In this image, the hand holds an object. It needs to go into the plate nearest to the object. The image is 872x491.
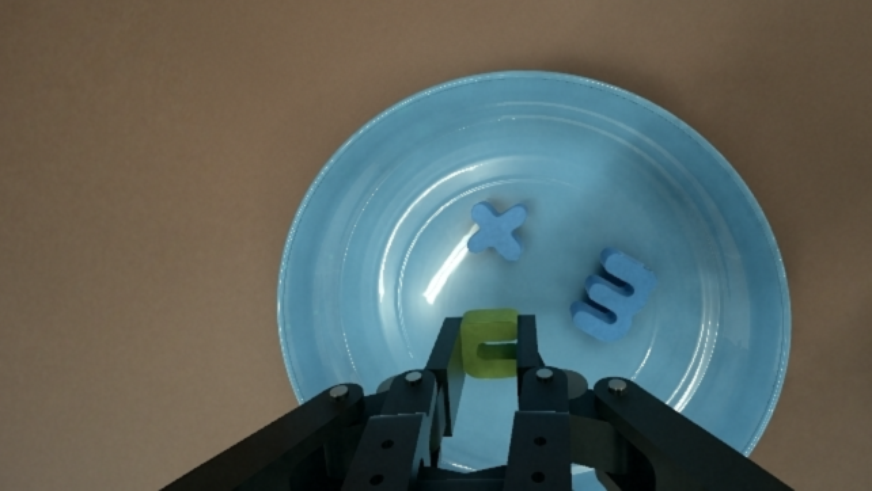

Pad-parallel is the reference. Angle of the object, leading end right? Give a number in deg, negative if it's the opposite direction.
1
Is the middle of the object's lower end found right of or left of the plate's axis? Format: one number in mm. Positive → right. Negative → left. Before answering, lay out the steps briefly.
Leading end at (492,335), plate at (518,335)
Gap along the axis ≈ 2.5 mm
Pushed straight in, it lands at (493,332)
Its miss has a component of 25.0 px left
Scale that way ≈ 2.58 px/mm
Offset = 25.0 / 2.58 = 9.7 mm
So: -9.7
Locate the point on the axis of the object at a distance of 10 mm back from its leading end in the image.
(490,348)
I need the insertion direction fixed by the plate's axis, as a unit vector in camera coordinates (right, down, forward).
[0.10, -0.15, 0.98]
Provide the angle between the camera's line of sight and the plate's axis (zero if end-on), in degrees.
27 degrees
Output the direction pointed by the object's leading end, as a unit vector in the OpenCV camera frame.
[0.04, -0.16, 0.99]
